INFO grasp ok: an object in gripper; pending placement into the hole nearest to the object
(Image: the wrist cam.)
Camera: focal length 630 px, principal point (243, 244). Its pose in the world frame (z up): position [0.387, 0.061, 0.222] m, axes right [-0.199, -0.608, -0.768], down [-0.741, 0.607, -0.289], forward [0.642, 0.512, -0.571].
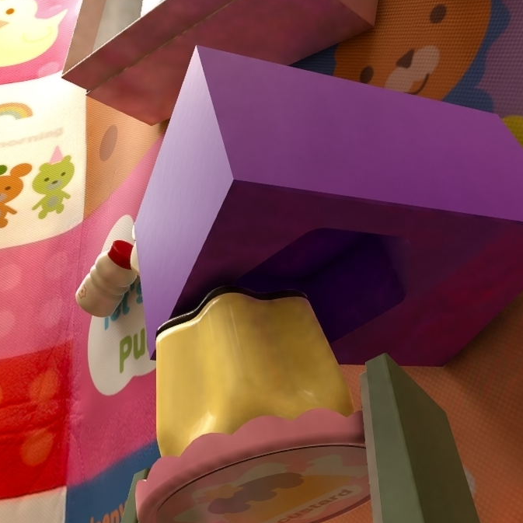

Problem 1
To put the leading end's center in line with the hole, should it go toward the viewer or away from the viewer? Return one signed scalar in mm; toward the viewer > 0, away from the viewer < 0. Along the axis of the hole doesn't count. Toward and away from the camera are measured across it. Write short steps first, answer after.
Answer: Leading end at (236, 329), hole at (322, 293)
Gap along the axis ≈ 2.4 mm
Pushed straight in, it lands at (234, 321)
Its miss has a component of 2.5 px away from the viewer
Scale that way ≈ 2.19 px/mm
Offset = 2.5 / 2.19 = 1.1 mm
Answer: 1.1
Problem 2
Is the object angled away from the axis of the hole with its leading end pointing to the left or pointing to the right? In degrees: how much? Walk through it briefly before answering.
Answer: Leading end at (236, 329)
30 mm back along its center line: (262, 442)
If it were straight, that would be at (261, 441)
The difference has a component of 0.3 px to the left
At about 4.5 px/mm, that's 0.3 / 4.5 = 0.1 mm
Its rear end leans asin(0.1 / 30) = 0° that way
Answer: 0 degrees
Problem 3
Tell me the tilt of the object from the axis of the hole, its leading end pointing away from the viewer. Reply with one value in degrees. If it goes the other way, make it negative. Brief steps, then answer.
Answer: If it were straight, the object would be seen about 57° from end-on
It's seen about 58° from end-on
Its rear end leans 58 - 57 = 1° away from the viewer, so its leading end points toward the viewer
Answer: -1
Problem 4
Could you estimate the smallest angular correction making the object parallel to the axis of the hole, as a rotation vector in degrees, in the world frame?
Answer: [0, 1, 1]
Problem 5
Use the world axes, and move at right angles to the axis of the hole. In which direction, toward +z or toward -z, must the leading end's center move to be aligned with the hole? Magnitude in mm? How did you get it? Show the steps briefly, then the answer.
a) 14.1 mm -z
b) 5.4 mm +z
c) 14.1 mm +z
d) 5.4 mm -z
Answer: Move to the right ≈ 23.3 mm, along [0.00, -0.77, -0.64]
Move away from the viewer ≈ -1.1 mm, along [0.00, 0.64, -0.77]
z: 23.3 × -0.64 + -1.1 × -0.77 = -14.1 mm
Answer: a
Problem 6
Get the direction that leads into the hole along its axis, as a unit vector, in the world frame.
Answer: [1.00, 0.00, 0.00]
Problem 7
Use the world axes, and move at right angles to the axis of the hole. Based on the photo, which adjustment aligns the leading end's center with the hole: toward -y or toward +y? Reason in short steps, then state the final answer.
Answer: Move to the right ≈ 23.3 mm, along [0.00, -0.77, -0.64]
Move away from the viewer ≈ -1.1 mm, along [0.00, 0.64, -0.77]
y: 23.3 × -0.77 + -1.1 × 0.64 = -18.6 mm
Answer: -y
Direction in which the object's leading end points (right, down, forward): [-0.20, -0.75, 0.63]
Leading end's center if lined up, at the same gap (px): (324, 301)
